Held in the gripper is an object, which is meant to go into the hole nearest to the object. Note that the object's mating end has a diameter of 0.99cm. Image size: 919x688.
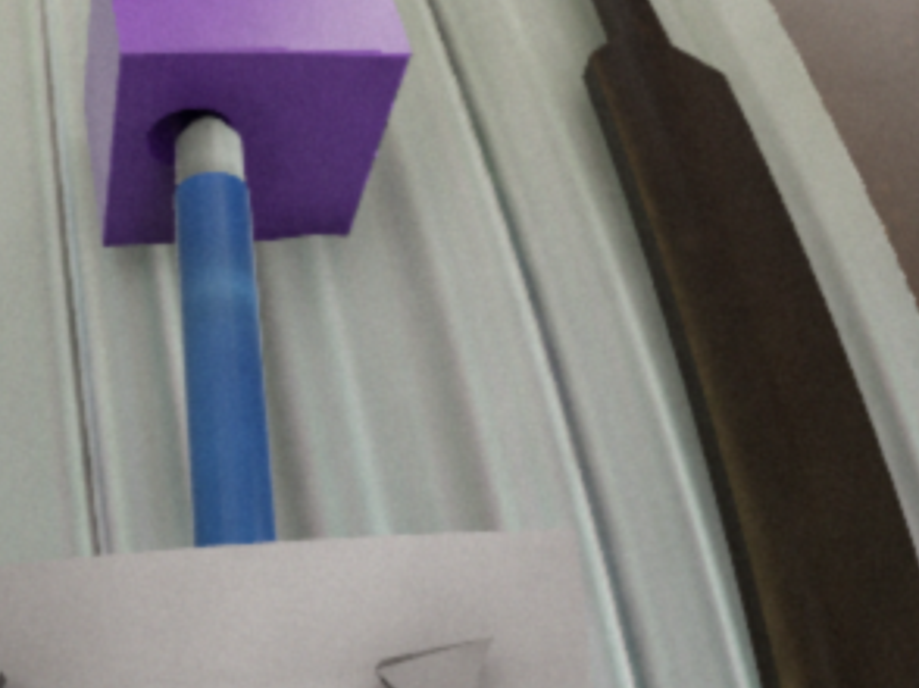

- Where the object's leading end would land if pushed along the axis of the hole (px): (204, 116)
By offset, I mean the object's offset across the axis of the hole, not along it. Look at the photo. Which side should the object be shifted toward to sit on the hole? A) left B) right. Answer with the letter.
A
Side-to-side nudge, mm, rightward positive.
-2 mm
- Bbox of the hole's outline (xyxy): [145, 108, 236, 167]
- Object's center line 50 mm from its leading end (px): (228, 437)
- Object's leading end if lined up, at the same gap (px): (193, 150)
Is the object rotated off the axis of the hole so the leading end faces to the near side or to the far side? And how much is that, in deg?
Near side, 3.3°
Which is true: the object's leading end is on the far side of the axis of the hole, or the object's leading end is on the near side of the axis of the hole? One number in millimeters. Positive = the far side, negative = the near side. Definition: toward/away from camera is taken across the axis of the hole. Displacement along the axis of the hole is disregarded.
-4
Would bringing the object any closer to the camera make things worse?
Yes
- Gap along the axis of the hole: 3 mm
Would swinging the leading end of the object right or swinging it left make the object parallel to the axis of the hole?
Left
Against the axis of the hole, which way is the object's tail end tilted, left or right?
Left
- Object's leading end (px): (207, 128)
